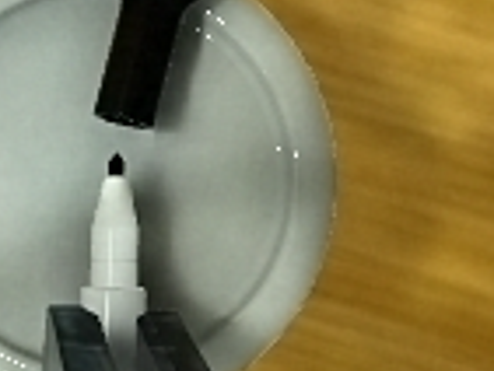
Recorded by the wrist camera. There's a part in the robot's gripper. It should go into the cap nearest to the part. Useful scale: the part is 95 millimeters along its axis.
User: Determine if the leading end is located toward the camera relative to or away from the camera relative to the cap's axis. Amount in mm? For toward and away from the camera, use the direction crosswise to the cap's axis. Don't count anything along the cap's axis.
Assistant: Hard to tell from this view: probably between 18.0 mm toward and 1.0 mm toward. I'd look again from closer, or from another side.
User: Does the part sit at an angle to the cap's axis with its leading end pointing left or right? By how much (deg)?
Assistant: 13° left
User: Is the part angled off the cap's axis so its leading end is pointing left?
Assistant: Yes
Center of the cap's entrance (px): (122, 122)
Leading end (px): (116, 151)
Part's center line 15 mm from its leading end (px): (114, 248)
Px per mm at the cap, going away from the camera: 0.8
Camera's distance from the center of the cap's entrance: 17.8 cm
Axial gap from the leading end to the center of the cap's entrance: 5.3 mm
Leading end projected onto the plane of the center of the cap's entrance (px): (125, 118)
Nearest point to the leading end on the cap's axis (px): (114, 154)
